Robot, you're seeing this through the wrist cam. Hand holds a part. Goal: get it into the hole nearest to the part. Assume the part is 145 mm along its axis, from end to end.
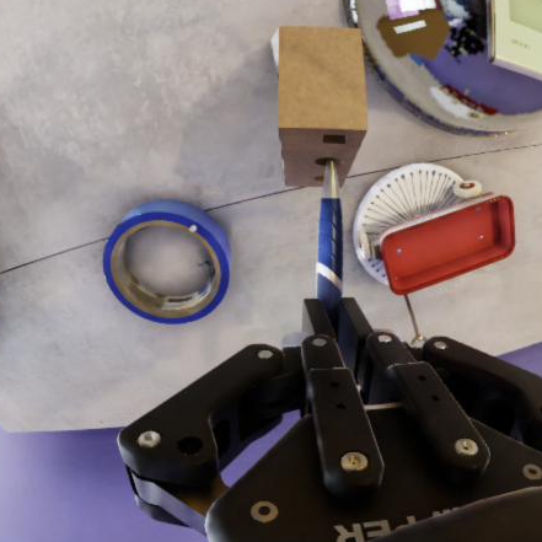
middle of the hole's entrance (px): (329, 162)
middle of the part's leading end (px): (330, 161)
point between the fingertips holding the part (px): (327, 318)
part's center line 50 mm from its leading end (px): (329, 279)
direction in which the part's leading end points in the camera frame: [-0.01, -0.98, -0.20]
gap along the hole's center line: 1.4 mm
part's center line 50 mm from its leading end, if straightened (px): (329, 281)
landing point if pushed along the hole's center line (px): (330, 158)

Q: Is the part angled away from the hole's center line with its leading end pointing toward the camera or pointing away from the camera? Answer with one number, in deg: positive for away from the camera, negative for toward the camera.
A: -12

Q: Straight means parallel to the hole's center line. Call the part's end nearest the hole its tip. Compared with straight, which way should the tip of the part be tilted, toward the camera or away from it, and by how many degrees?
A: Away from the camera, 12°

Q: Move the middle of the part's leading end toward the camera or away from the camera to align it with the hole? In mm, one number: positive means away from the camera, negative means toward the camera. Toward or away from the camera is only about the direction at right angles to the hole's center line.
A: 5.3

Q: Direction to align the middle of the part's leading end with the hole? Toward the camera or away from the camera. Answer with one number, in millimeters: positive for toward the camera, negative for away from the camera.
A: -5.3

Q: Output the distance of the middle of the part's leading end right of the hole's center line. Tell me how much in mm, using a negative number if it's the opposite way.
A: 0.5
